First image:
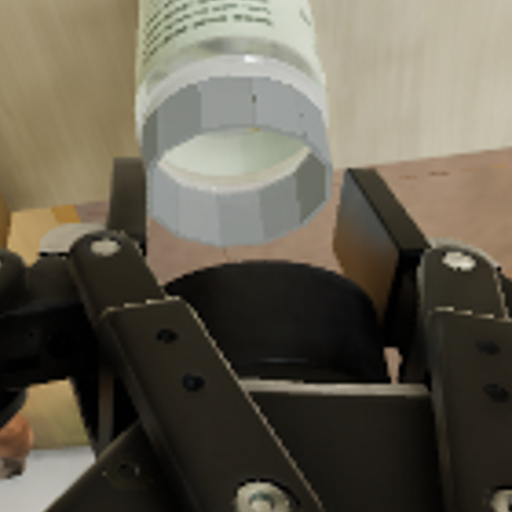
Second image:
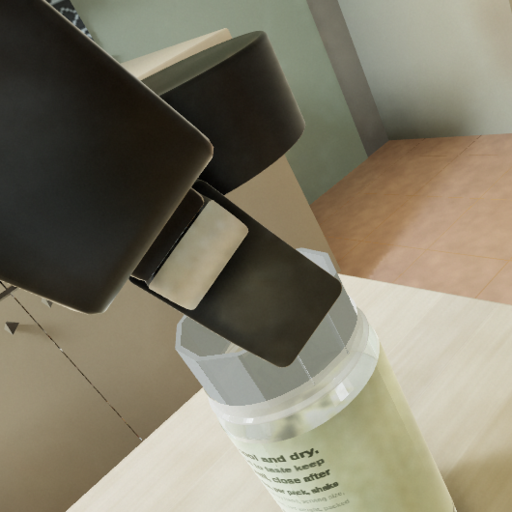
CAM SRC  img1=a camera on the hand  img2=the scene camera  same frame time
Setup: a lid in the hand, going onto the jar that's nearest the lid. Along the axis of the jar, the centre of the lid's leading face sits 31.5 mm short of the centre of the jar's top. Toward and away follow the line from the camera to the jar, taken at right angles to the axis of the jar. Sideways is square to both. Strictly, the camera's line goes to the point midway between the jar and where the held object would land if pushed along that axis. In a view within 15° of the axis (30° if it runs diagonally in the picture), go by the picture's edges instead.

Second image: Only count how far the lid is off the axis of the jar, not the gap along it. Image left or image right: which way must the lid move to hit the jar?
Image left

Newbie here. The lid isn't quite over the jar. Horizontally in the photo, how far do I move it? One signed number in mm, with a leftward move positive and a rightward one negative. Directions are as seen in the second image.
+5 mm

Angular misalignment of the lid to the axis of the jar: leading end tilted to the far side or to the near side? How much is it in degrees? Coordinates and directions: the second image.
0°

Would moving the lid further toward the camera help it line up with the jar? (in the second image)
Yes

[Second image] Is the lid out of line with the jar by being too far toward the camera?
No
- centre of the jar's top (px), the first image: [237, 190]
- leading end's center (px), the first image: [251, 329]
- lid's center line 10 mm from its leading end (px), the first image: [256, 376]
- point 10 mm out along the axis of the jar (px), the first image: [240, 226]
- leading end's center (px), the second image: [204, 172]
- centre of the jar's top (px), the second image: [253, 299]
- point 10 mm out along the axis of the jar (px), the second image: [233, 265]
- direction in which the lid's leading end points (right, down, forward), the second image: [0.36, 0.77, 0.52]
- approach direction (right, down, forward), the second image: [0.36, 0.77, 0.53]
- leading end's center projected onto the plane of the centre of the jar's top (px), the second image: [269, 286]
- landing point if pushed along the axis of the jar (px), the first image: [239, 205]
